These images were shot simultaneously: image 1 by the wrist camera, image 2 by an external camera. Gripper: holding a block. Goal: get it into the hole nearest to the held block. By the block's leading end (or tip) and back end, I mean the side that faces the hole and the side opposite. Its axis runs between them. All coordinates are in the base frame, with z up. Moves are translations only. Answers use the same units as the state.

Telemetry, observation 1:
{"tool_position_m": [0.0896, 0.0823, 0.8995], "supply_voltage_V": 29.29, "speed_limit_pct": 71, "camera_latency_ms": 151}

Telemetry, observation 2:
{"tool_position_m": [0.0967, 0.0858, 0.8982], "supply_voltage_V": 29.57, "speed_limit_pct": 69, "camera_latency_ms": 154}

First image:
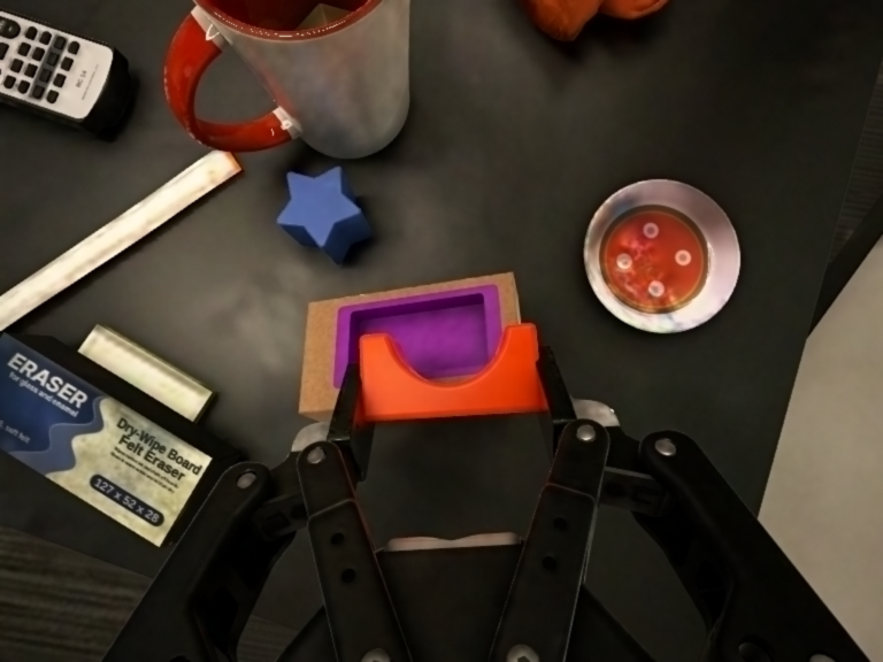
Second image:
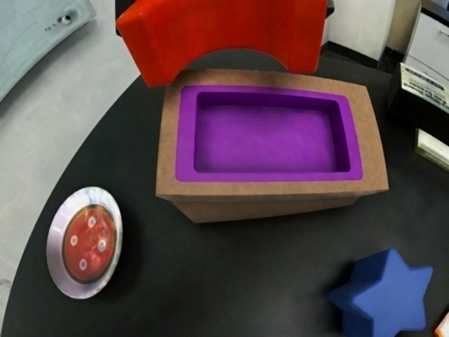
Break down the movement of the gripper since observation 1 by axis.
[0.0071, 0.0035, -0.0013]
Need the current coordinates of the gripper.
[0.0967, 0.0858, 0.8982]
